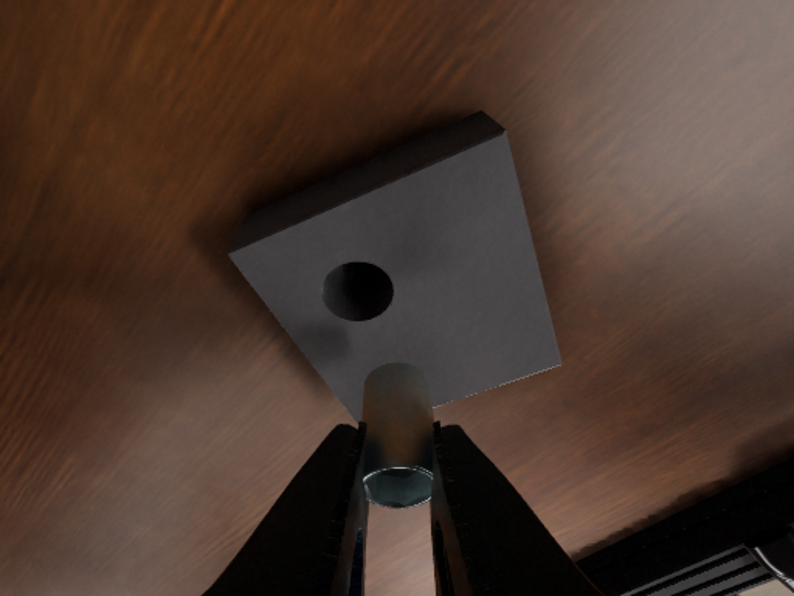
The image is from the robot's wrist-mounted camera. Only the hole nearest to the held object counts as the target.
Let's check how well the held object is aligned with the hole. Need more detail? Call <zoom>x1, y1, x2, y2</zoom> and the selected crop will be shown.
<zoom>210, 210, 570, 570</zoom>
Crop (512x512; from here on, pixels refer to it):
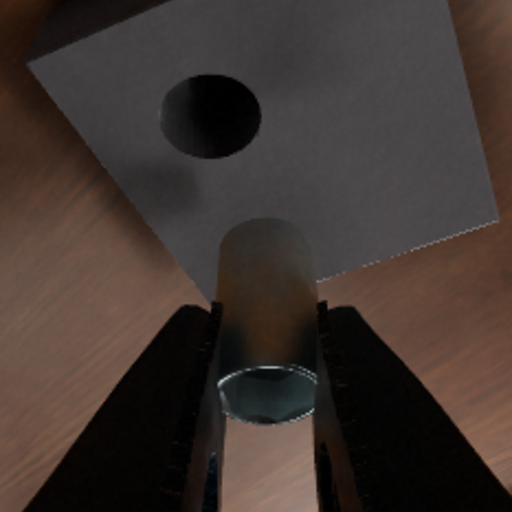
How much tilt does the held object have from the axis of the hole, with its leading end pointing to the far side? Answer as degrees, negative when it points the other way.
-1
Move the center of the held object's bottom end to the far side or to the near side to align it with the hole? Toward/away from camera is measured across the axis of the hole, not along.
near side
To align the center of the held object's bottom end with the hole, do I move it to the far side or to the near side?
near side
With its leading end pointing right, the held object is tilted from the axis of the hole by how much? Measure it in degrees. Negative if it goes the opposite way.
+4
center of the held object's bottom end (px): [266, 248]
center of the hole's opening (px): [210, 118]
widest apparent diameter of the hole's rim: 102 px
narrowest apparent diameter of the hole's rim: 84 px
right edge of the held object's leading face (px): [313, 247]
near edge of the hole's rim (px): [206, 74]
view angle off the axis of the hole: 34°
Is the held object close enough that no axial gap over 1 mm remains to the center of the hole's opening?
no
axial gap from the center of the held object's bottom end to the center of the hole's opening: 16.4 mm
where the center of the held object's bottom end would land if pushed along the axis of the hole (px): [257, 169]
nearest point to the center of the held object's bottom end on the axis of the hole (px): [211, 194]
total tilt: 4°
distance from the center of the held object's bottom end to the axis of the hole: 12.1 mm
